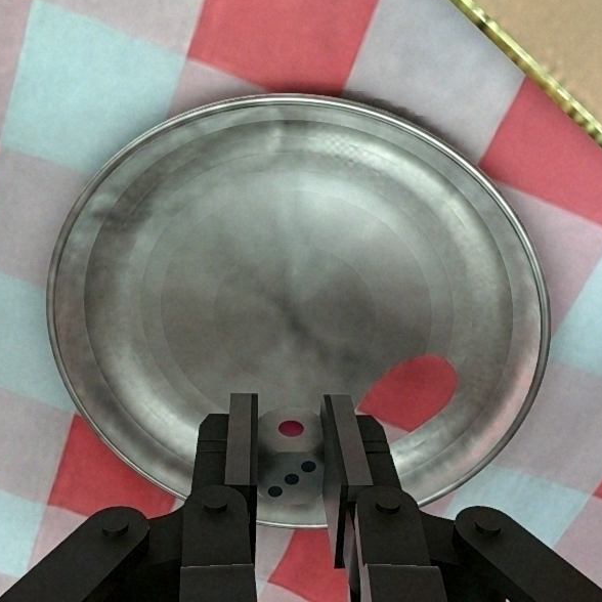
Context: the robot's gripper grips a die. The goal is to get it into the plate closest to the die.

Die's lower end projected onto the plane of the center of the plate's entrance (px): (295, 387)

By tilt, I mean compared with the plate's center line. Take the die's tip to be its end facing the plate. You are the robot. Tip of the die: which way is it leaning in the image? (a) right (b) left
b

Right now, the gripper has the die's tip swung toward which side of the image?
Left

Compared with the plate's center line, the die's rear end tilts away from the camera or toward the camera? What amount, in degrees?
Away, 2°
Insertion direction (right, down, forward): [0.10, -0.42, 0.90]
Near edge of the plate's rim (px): (328, 107)
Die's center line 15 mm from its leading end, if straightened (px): (283, 470)
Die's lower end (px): (288, 433)

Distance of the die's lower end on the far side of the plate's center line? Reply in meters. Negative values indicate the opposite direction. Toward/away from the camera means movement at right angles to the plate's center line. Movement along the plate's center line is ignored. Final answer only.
0.0140

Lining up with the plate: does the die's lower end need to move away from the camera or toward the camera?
Toward
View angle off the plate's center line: 30°
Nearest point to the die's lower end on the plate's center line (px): (282, 386)
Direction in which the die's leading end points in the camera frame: [-0.04, -0.47, 0.88]
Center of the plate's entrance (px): (290, 343)
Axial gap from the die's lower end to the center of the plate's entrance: 0.0214 m
